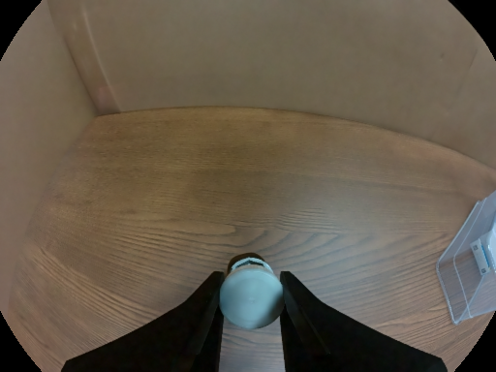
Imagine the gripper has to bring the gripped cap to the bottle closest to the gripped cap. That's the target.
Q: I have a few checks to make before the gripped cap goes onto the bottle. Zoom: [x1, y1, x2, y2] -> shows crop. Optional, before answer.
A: [200, 240, 310, 350]
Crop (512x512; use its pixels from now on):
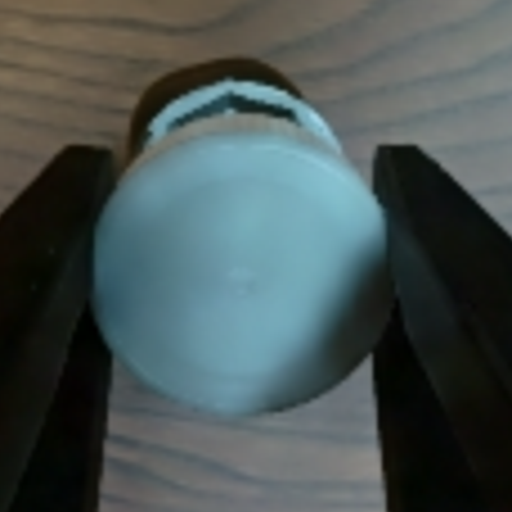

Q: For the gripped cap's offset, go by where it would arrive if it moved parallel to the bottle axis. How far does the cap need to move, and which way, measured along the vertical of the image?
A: 8 mm toward the top

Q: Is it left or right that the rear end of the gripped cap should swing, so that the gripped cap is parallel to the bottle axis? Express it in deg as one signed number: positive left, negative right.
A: 0

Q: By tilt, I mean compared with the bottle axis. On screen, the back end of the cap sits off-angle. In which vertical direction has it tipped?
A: Down

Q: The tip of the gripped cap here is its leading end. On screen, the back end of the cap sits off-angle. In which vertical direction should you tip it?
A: Up
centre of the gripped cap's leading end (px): (241, 245)
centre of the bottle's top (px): (237, 178)
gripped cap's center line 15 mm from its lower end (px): (242, 280)
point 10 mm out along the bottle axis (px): (237, 168)
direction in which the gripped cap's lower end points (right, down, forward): [0.01, 0.33, 0.94]

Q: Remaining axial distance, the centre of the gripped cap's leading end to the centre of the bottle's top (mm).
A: Unclear when looking along the axis: about 1 to 13 mm. A look from the side would settle it.
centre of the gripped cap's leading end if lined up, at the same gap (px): (237, 170)
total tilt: 14 degrees
